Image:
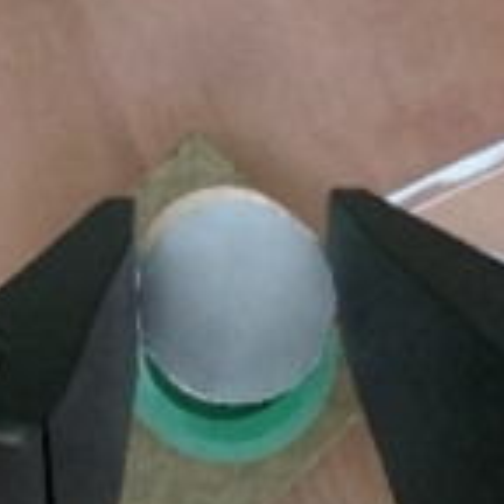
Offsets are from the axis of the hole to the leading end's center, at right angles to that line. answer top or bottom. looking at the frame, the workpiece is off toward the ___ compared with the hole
top

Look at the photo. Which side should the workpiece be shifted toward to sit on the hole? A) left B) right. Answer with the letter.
B
